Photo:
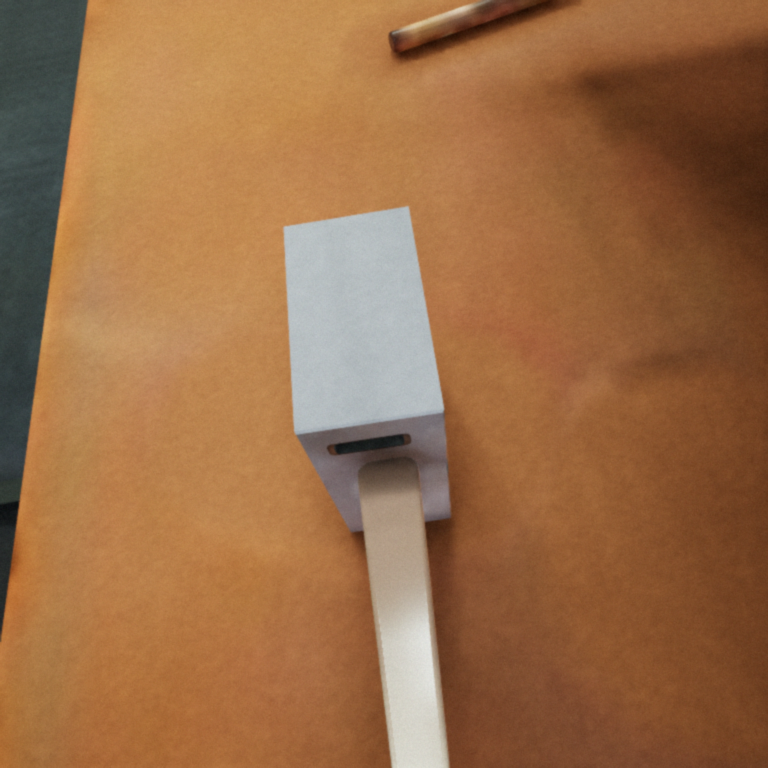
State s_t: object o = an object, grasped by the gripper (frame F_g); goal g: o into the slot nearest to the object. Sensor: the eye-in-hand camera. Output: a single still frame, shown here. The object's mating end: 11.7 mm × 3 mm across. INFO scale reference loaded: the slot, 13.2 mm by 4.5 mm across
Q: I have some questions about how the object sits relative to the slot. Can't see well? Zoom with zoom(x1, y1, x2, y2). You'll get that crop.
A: zoom(260, 390, 560, 690)
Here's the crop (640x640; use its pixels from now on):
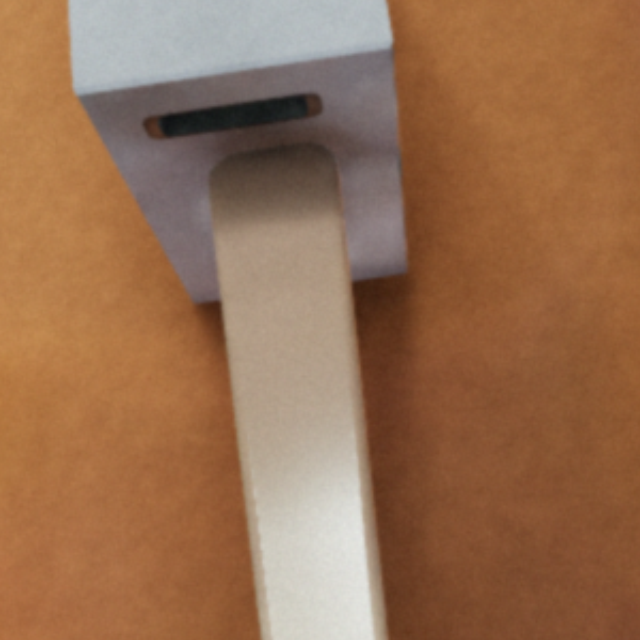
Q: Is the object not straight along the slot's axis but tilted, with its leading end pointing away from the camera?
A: Yes
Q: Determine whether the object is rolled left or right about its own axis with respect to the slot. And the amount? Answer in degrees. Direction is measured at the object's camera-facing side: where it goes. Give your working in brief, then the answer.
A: Across its leading end, its midline runs from [212, 164] to [329, 145]
Matched to the slot, that would run from [212, 164] to [329, 145]
So it's rolled about 0°
So: 0 degrees
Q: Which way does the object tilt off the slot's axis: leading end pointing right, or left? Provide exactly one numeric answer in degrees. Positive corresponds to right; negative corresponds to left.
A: 1
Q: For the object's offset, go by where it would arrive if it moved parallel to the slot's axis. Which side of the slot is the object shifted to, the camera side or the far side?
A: The far side, 4.9 mm.
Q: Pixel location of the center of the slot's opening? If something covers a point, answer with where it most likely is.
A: [233, 116]
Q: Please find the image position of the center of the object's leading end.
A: [270, 154]
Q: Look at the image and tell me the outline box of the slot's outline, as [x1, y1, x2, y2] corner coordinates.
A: [155, 95, 309, 137]
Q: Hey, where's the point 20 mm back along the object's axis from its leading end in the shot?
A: [291, 337]
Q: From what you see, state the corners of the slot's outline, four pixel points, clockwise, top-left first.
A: [155, 117], [305, 95], [309, 115], [163, 137]
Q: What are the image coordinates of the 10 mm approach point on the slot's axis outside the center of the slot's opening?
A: [245, 224]
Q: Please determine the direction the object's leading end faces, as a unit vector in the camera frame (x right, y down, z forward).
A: [-0.08, -0.64, 0.77]
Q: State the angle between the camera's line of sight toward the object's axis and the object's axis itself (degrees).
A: 47
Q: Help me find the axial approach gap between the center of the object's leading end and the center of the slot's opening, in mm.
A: 2.0
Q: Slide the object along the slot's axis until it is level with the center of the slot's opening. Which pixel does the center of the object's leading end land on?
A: [268, 134]
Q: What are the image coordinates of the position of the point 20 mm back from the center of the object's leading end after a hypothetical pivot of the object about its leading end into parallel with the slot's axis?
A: [298, 376]
